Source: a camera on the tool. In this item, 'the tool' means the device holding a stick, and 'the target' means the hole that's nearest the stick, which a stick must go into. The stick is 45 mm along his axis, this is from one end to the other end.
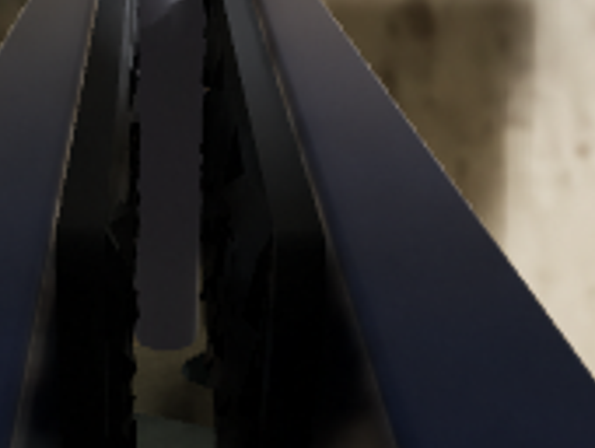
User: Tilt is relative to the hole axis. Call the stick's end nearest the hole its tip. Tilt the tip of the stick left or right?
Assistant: Right
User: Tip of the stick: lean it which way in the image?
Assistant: Right
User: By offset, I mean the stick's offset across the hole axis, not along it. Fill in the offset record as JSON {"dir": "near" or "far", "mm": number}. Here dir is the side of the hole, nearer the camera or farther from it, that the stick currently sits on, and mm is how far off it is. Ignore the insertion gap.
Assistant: {"dir": "far", "mm": 1.9}
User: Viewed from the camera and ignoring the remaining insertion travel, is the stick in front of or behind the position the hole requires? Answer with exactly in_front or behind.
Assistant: behind
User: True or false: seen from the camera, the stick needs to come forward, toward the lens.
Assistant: True
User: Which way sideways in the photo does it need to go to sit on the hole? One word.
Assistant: right
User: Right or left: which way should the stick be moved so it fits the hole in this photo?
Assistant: right
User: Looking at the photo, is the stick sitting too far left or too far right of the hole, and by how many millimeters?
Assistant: Too far left, 4.2 mm
